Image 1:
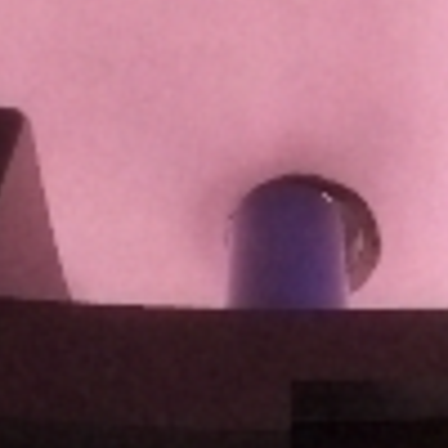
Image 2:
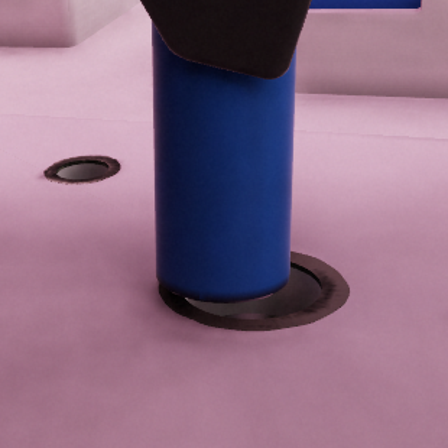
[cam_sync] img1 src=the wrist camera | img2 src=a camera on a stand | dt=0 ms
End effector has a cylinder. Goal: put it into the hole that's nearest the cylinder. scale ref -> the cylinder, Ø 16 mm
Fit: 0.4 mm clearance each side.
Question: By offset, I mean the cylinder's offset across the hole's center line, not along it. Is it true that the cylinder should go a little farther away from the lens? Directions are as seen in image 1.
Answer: Yes

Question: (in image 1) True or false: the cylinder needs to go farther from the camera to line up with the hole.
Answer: True

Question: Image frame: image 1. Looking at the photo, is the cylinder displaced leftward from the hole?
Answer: Yes

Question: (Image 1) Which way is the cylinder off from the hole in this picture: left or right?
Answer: left

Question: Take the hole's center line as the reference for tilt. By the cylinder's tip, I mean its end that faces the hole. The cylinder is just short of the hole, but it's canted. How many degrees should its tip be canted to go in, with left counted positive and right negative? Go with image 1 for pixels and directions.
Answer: -4°
